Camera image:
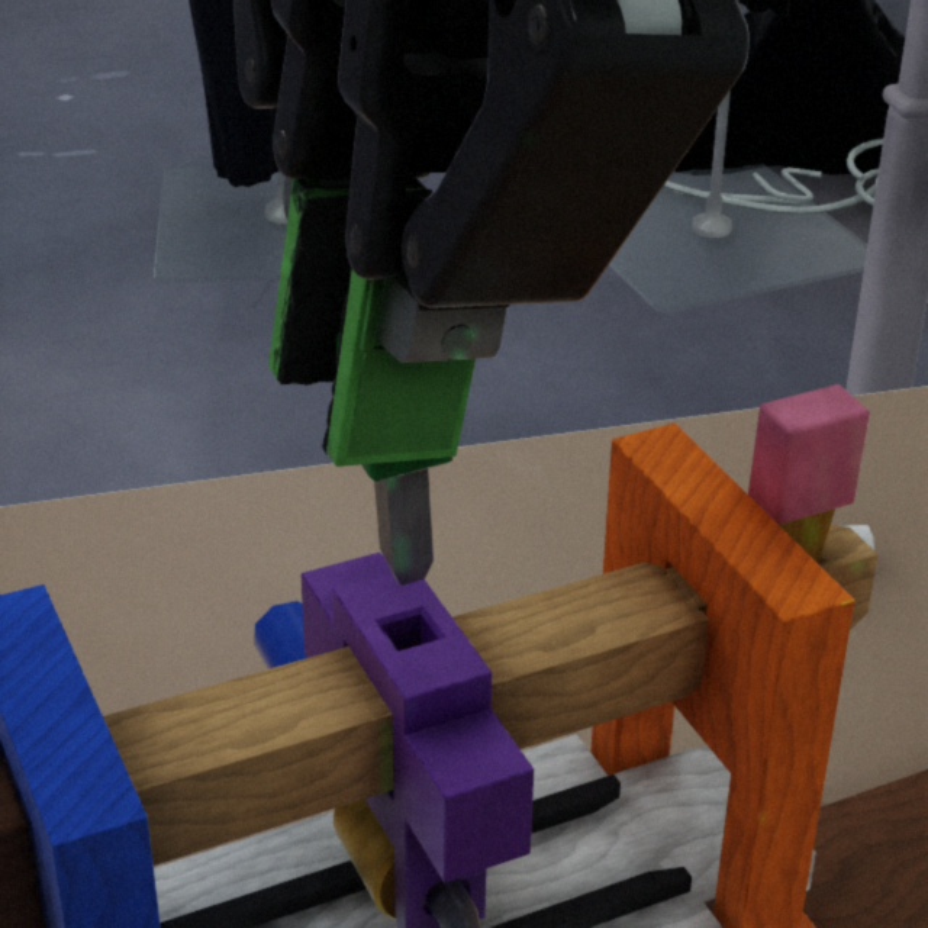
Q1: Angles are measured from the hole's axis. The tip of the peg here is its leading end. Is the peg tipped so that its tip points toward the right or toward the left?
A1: Its tip points toward the right.
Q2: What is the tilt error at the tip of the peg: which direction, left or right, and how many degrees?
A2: Right, 3°
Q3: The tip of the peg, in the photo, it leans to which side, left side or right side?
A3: right
